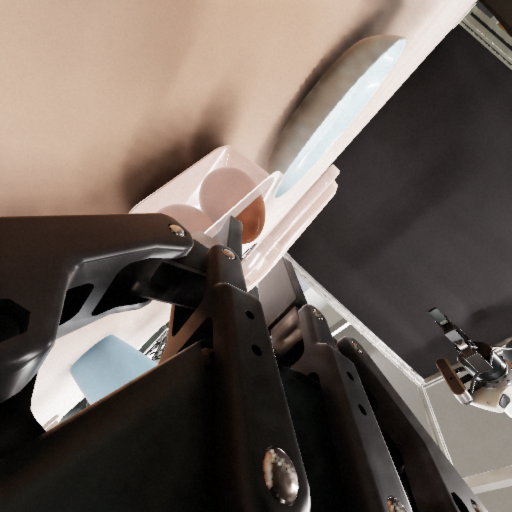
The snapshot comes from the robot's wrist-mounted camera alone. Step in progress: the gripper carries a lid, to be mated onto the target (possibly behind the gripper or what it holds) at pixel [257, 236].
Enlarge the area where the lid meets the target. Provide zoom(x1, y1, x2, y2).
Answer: zoom(160, 80, 410, 330)
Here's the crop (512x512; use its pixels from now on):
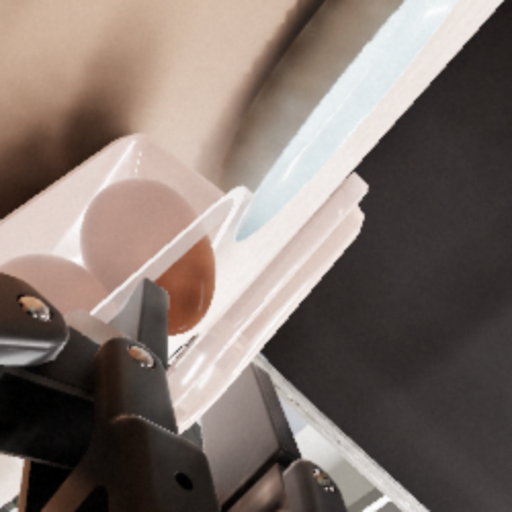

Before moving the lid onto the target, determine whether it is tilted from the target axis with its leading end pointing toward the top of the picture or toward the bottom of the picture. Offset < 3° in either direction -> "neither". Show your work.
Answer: Leading end at (214, 331)
10 mm back along its center line: (237, 352)
If it were straight, that would be at (237, 352)
The difference has a component of 0.6 px toward the top of the picture
At about 3.08 px/mm, that's 0.6 / 3.08 = 0.2 mm
Its rear end leans asin(0.2 / 10) = 1° that way, so its leading end points toward the bottom of the picture
So: neither

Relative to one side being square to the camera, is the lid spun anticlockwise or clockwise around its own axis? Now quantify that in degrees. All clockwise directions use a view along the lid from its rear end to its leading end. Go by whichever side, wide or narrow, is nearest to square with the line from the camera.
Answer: Clockwise, 31°

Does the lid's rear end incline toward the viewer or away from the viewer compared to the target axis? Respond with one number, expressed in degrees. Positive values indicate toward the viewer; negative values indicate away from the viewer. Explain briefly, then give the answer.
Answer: If it were straight, the lid would be seen about 88° from end-on
It's seen about 88° from end-on
Its rear end leans 88 - 88 = 0°
So: 0

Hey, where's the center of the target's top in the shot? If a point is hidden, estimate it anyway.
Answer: (199, 320)

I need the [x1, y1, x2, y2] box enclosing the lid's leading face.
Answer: [90, 144, 379, 473]

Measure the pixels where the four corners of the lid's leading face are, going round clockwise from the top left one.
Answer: (379, 144), (243, 308), (90, 473), (145, 389)

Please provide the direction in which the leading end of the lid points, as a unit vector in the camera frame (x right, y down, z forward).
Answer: [-0.74, -0.67, 0.03]

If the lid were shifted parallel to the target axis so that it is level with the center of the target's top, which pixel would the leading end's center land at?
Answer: (201, 319)

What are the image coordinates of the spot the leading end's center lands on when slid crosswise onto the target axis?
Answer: (212, 333)
